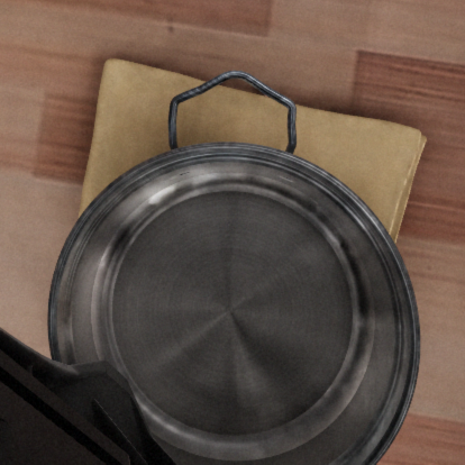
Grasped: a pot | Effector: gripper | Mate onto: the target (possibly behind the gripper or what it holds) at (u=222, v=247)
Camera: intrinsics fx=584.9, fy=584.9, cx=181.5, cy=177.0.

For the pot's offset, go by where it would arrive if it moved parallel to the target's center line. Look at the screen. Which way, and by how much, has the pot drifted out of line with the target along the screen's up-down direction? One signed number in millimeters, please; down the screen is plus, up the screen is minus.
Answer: +19 mm
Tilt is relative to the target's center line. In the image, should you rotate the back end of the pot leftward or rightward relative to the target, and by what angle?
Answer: Rightward, 3°
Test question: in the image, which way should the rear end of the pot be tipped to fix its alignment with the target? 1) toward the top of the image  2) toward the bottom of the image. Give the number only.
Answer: 2
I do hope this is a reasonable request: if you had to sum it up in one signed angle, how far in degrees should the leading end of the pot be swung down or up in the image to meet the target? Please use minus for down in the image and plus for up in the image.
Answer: +6°
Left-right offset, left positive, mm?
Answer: -2 mm
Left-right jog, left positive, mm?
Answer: 2 mm
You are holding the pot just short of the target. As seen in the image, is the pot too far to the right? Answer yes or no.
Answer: Yes
